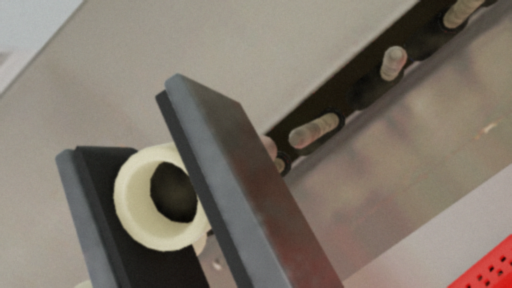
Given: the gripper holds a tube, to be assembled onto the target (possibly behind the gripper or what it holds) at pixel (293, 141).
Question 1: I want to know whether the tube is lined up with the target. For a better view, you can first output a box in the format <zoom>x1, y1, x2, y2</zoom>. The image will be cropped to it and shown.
<zoom>210, 100, 310, 200</zoom>
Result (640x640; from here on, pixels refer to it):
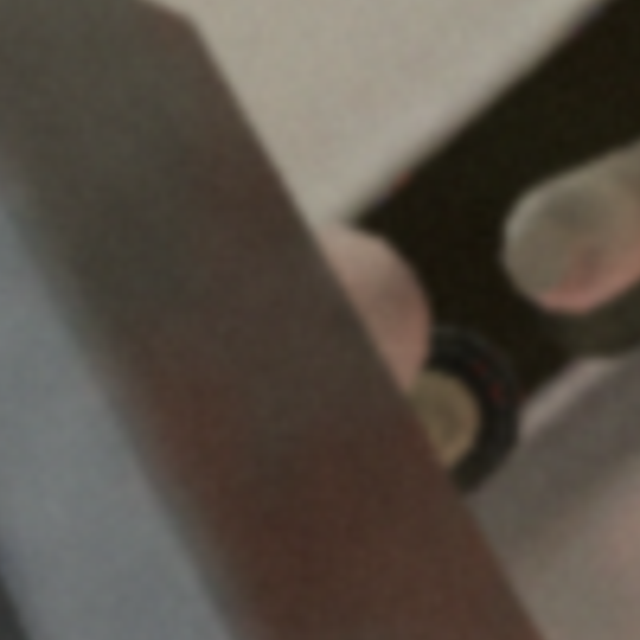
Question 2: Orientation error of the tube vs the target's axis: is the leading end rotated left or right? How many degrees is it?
Hard to tell from this view: somewhere between 17° left and 21° right. I'd look again from closer, or from another side.
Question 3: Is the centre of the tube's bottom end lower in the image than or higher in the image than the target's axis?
Lower
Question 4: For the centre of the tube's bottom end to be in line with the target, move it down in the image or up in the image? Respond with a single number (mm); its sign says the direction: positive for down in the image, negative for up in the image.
-2.7
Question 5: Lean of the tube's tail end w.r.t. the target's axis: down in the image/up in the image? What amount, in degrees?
Unclear from this view: probably between 9° up and 29° down. A closer look or another angle would help.
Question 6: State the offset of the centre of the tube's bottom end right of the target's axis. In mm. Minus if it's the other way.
-10.1
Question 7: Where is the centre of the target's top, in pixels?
[536, 263]
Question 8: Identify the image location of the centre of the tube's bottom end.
[330, 325]
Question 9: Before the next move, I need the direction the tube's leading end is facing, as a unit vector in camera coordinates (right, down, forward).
[0.25, -0.10, 0.96]
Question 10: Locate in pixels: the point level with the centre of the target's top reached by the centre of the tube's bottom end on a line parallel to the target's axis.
[380, 301]
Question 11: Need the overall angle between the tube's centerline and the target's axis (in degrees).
1°
